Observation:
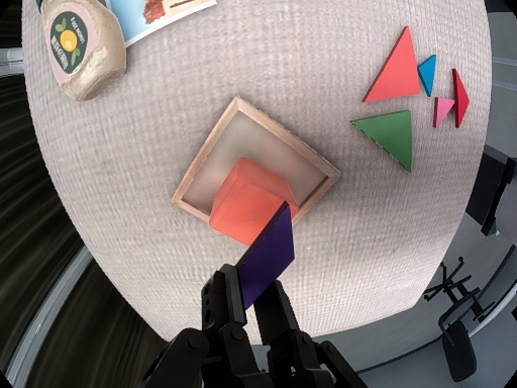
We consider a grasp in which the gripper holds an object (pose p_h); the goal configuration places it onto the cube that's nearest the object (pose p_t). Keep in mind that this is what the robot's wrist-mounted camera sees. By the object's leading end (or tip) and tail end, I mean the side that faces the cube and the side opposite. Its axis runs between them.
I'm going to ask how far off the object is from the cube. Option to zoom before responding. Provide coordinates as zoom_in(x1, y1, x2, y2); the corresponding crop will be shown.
zoom_in(170, 110, 410, 350)
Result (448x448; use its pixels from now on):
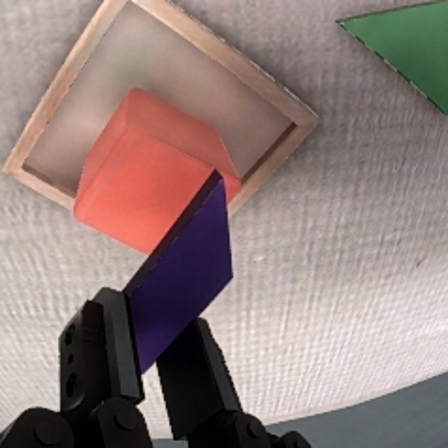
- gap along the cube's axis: 47.3 mm
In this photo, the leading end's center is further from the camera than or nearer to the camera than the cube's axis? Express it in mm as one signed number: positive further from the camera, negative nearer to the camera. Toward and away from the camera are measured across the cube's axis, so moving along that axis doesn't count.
-3.8
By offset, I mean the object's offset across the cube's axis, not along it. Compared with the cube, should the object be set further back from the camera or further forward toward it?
Further back
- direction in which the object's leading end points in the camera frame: [-0.23, -0.41, 0.88]
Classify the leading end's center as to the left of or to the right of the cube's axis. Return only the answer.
right
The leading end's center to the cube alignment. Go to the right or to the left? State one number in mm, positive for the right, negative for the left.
-4.3
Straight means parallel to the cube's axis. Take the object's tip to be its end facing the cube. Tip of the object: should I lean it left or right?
Right.
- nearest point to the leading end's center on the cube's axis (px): [158, 292]
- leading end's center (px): [171, 283]
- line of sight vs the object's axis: 45°
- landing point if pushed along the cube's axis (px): [165, 196]
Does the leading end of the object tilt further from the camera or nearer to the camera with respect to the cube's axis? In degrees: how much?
further, 4°
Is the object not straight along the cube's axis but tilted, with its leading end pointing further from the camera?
yes
